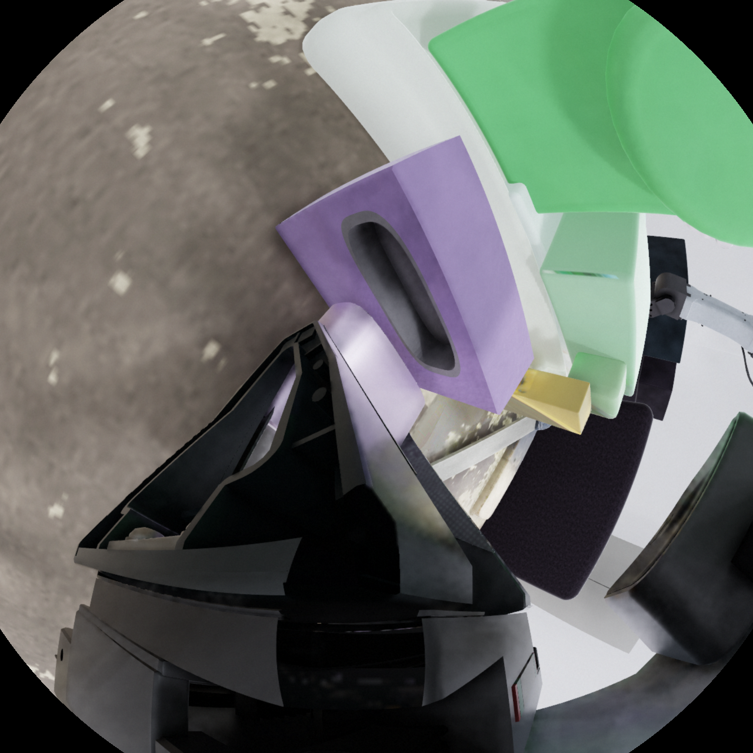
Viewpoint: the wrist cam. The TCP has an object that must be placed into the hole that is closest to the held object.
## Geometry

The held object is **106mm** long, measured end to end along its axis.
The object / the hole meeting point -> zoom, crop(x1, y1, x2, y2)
crop(220, 150, 580, 510)
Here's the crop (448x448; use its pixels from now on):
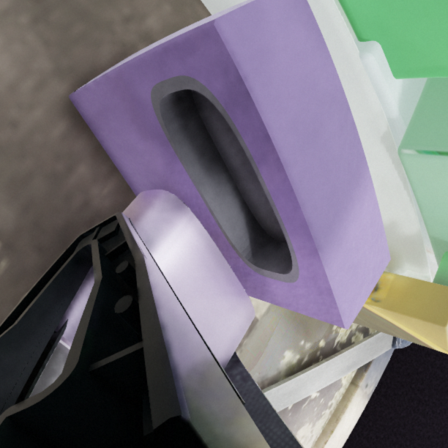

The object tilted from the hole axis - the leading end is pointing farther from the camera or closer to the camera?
Farther

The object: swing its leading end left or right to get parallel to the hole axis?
Right

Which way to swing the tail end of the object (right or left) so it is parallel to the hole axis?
Left

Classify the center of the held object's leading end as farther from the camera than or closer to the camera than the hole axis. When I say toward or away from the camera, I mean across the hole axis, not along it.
Farther

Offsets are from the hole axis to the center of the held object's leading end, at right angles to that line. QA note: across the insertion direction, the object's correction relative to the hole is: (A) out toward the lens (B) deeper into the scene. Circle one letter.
A

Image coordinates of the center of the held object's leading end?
(203, 257)

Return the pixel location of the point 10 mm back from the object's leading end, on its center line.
(185, 283)

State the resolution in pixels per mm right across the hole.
4.0

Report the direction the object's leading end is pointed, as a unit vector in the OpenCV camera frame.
[0.52, -0.75, 0.42]

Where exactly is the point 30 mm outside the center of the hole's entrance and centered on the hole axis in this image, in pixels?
(146, 275)

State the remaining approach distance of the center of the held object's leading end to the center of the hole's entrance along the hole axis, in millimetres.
9 mm

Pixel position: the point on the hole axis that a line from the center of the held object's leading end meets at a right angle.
(207, 214)

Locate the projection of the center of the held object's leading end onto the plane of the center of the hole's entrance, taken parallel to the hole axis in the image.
(222, 237)
